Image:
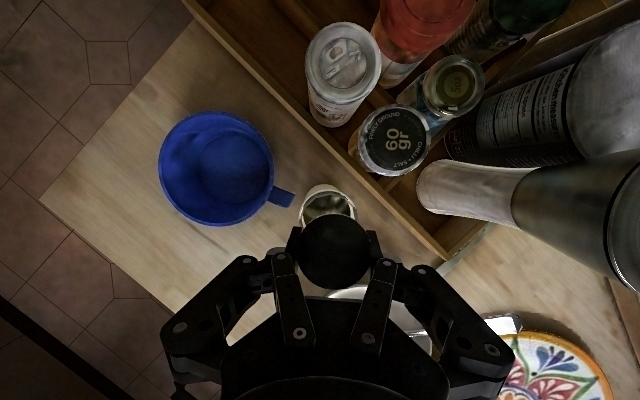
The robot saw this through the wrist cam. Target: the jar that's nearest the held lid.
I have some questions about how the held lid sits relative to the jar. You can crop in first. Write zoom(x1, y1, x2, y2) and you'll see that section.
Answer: zoom(200, 150, 400, 350)
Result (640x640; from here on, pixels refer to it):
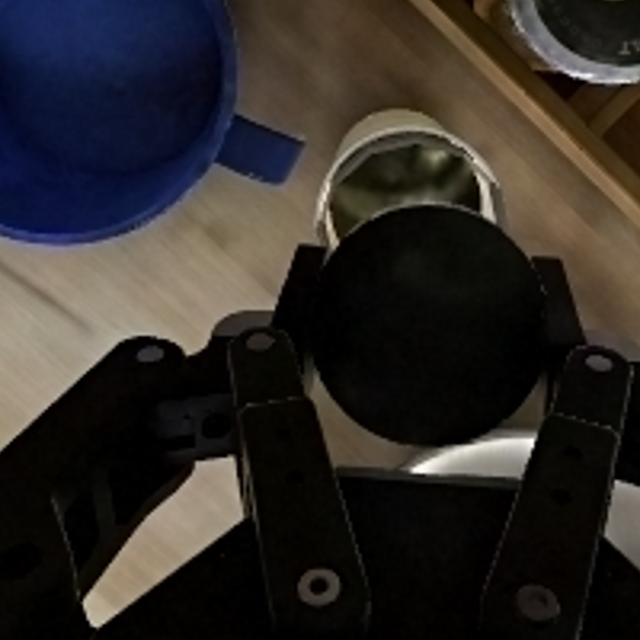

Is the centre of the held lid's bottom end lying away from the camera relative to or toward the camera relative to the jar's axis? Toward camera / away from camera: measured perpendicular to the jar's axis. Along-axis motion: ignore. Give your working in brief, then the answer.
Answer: Leading end at [427, 313], jar at [413, 234]
Gap along the axis ≈ 6.8 mm
Pushed straight on, it lands at [425, 304]
Its miss has a component of 70.3 px away from the camera
Scale that way ≈ 4.15 px/mm
Offset = 70.3 / 4.15 = 16.9 mm
So: Away
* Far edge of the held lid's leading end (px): [452, 423]
